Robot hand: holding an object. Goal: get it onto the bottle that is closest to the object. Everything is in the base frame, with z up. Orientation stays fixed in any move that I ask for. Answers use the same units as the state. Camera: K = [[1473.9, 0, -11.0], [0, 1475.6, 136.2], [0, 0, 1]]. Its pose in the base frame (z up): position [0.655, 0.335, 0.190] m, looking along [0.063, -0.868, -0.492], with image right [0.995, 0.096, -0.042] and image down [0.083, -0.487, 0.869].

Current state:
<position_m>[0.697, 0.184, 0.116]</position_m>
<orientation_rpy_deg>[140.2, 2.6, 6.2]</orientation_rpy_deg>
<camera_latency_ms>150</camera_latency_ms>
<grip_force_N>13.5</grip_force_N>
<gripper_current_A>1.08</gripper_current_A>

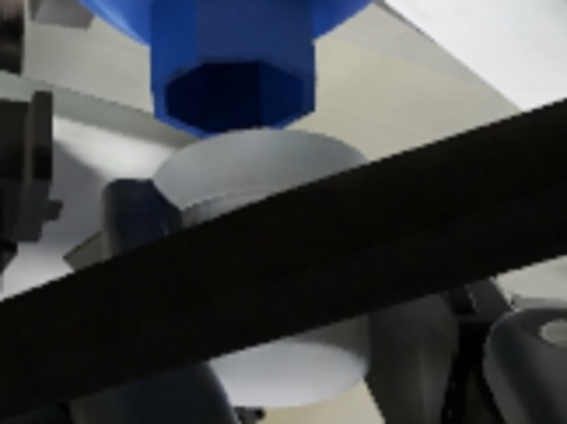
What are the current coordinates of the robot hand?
[0.697, 0.184, 0.116]

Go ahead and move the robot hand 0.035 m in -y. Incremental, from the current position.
[0.000, -0.035, 0.000]

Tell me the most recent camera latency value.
150 ms

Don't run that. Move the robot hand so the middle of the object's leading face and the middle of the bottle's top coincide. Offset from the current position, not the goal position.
[-0.003, 0.001, -0.010]
